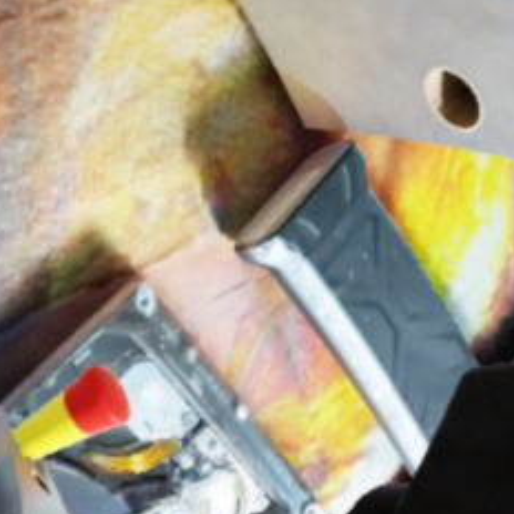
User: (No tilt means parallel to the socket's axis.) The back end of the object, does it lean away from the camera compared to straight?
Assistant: Yes

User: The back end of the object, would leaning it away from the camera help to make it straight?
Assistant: No
